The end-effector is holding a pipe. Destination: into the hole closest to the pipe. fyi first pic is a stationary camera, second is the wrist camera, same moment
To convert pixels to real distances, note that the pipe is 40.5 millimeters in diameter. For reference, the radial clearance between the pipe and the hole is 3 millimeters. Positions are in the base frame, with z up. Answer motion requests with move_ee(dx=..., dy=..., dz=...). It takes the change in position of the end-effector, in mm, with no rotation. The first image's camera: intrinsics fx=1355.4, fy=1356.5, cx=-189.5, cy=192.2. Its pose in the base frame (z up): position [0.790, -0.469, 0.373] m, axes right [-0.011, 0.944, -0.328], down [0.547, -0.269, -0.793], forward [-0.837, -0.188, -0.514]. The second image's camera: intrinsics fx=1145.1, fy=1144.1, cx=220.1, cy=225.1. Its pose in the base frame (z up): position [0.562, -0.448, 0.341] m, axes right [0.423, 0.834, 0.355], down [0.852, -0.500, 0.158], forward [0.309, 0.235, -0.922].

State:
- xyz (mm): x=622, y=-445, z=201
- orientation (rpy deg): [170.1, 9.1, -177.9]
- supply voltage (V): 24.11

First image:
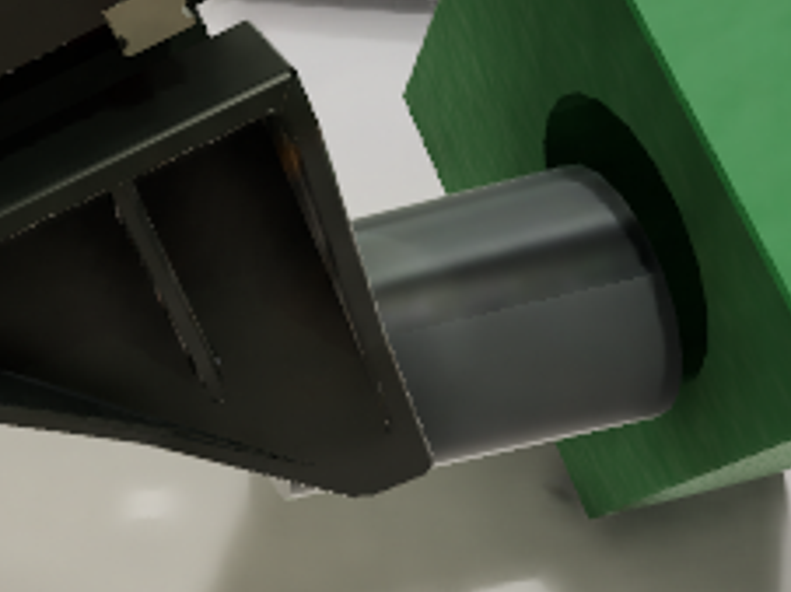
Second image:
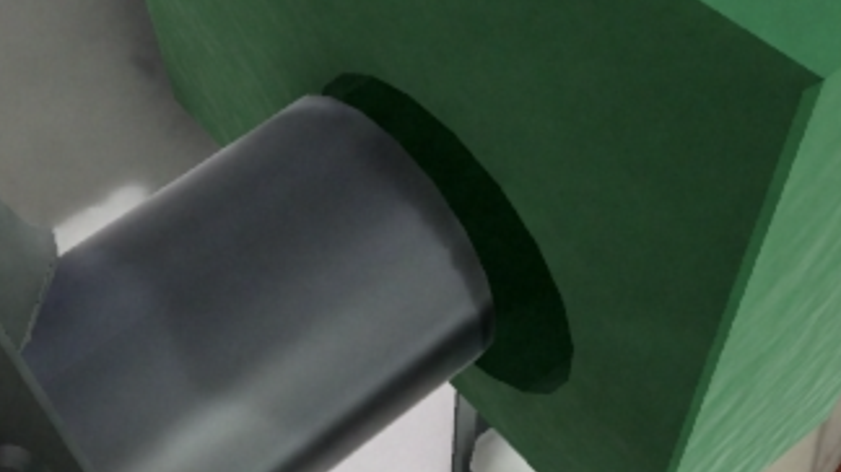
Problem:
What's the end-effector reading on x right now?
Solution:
622 mm
